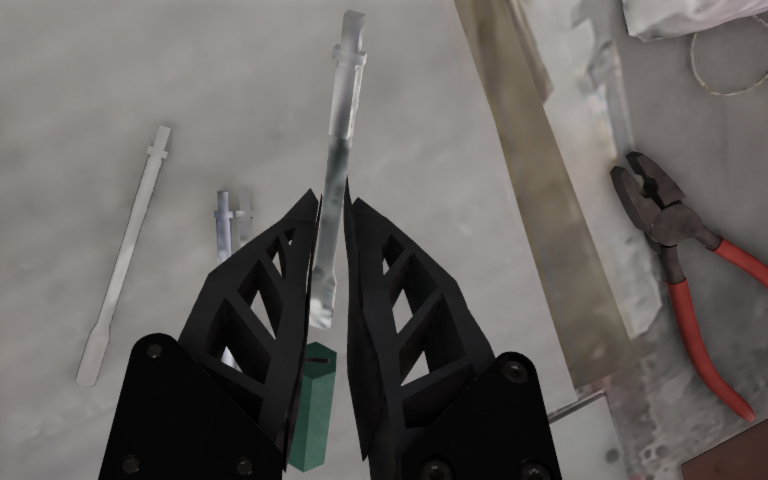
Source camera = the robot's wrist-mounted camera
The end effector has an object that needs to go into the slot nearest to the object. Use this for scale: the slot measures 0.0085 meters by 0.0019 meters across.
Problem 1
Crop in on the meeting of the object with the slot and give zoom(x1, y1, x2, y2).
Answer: zoom(240, 220, 450, 430)
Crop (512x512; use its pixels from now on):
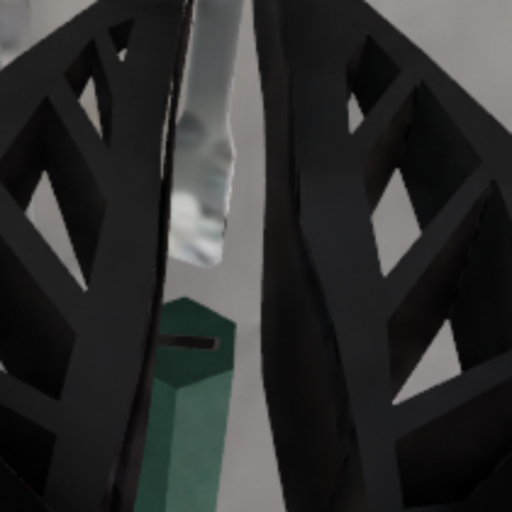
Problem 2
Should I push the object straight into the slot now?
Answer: No. Swing the object's back end 2° away from the viewer, pivoting on its leading end. Twist it 17° anticlockwise, as seen from its back end. Move the object 4.0 mm away from the viewer. Then guide it straight in.
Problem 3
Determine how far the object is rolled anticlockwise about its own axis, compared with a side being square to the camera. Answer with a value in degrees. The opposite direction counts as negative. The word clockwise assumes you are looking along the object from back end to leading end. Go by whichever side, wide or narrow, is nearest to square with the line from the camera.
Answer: -16
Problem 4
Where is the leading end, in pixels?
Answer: [187, 260]
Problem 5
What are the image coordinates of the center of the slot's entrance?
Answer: [181, 341]
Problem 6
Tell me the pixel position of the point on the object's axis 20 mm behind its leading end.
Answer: [202, 140]
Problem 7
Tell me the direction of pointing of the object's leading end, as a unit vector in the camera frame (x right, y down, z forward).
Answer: [-0.15, 0.75, 0.64]
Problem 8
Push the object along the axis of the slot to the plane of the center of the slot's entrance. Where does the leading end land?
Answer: [177, 365]
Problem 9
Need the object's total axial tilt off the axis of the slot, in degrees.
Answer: 2
